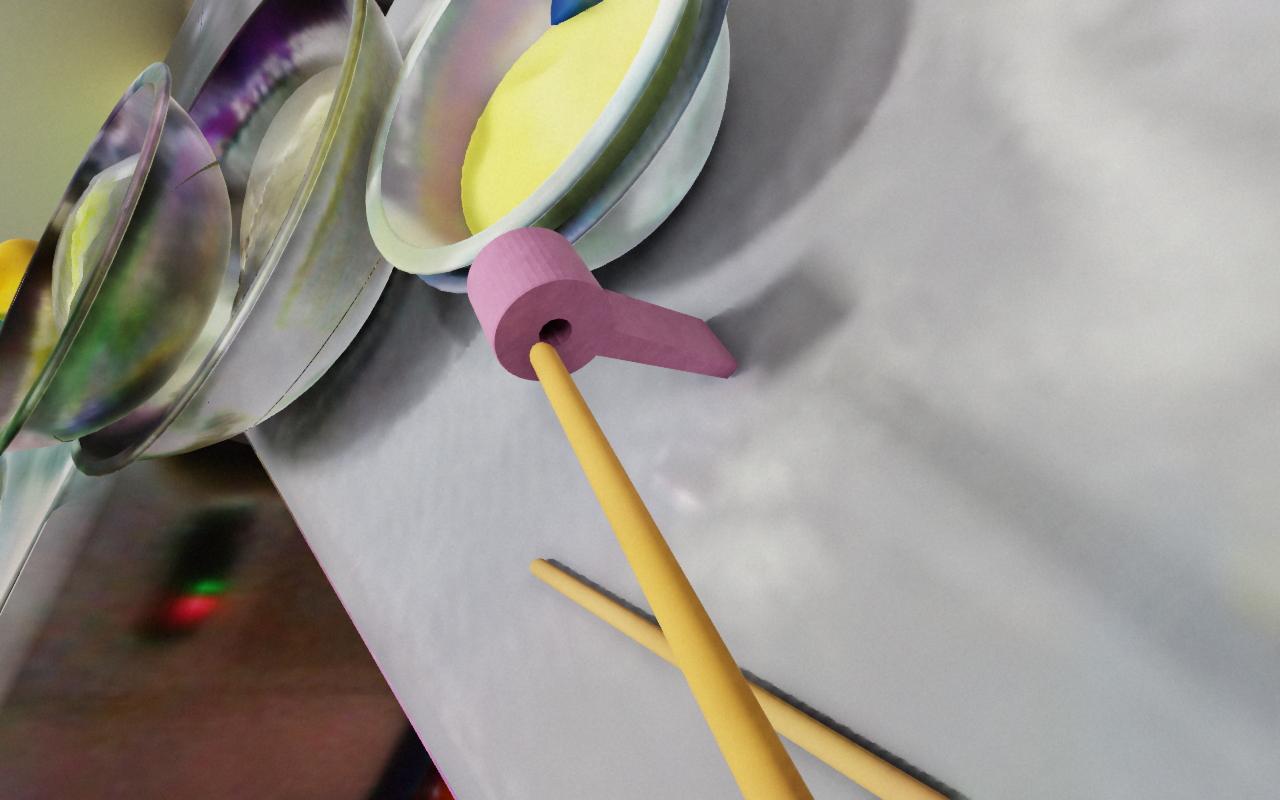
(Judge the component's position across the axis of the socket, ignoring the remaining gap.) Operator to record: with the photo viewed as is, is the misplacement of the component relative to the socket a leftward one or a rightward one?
Leftward
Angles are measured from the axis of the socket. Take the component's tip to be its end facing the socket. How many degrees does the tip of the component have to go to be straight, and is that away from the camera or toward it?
9°, toward the camera
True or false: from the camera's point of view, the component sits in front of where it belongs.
True
